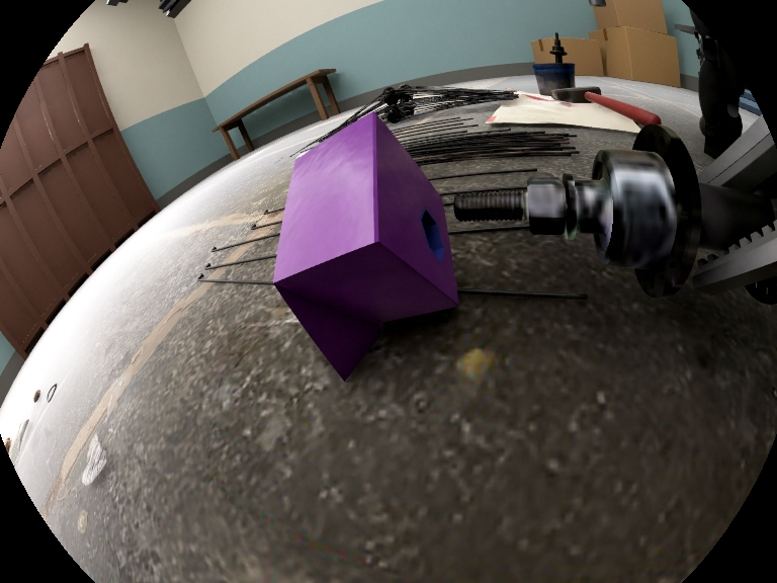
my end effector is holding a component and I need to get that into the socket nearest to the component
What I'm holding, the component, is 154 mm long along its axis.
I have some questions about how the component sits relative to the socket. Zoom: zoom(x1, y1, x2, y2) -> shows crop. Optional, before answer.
zoom(380, 50, 700, 370)
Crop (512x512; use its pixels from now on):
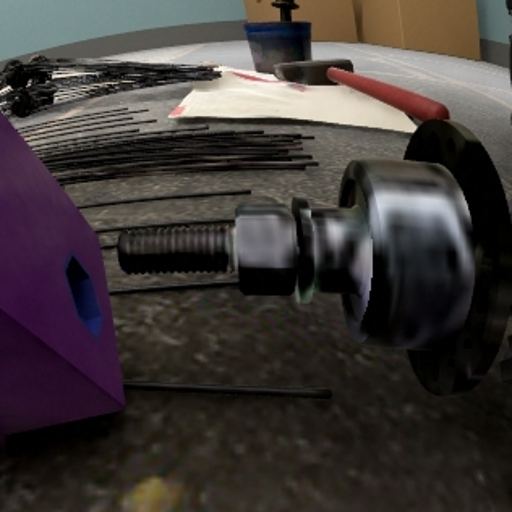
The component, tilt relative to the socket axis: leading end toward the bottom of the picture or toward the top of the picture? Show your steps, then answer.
Leading end at [122, 252]
50 mm back along its center line: [420, 255]
If it were straight, that would be at [399, 173]
The difference has a component of 84.3 px toward the bottom of the picture
At about 6.46 px/mm, that's 84.3 / 6.46 = 13.0 mm
Its rear end leans asin(13.0 / 50) = 15° that way, so its leading end points toward the top of the picture
Answer: up
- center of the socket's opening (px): [84, 295]
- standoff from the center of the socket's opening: 9.2 mm
